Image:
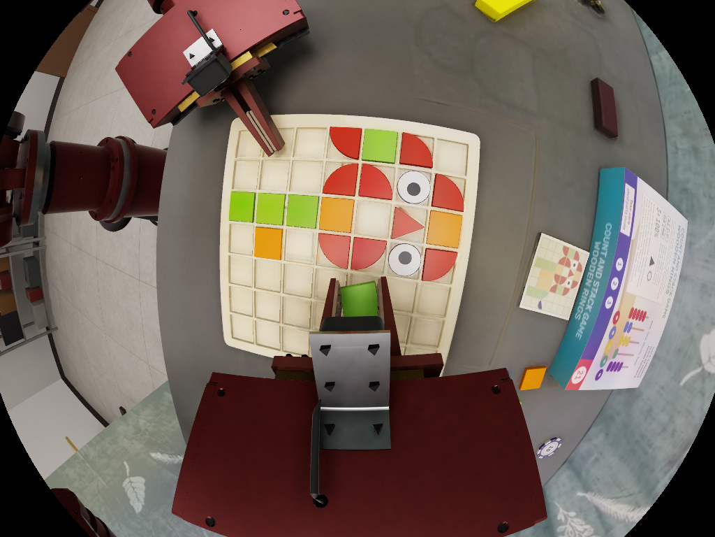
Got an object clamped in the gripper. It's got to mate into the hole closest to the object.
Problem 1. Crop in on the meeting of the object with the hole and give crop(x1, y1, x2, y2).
crop(300, 240, 400, 340)
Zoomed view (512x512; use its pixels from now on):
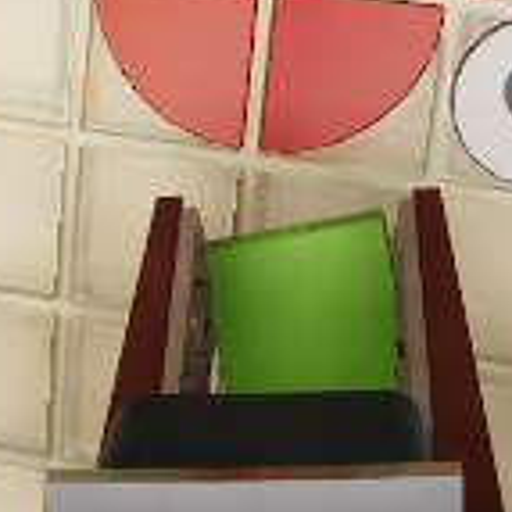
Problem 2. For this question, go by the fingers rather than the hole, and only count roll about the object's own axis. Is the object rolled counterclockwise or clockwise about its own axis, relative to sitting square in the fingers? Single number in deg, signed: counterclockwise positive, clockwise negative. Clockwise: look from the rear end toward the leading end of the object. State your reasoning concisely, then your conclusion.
Across its leading end, its midline runs from [217, 330] to [400, 297]
Square in the fingers, that would run from [215, 316] to [401, 311]
So it's rolled about 9° counterclockwise
So: +9
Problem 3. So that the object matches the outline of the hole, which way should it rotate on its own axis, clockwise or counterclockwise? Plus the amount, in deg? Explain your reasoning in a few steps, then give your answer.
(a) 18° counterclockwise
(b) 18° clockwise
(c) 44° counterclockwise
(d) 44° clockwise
Across its leading end, its midline runs from [217, 330] to [400, 297]
Matched to the hole, that would run from [215, 302] to [401, 325]
So it's rolled about 18° counterclockwise
So: b
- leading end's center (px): [308, 314]
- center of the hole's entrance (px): [326, 265]
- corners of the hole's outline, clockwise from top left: [253, 170], [420, 194], [396, 356], [235, 332]
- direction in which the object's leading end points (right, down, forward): [0.04, -0.19, 0.98]
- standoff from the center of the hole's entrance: 25.1 mm
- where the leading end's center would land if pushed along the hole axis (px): [325, 265]
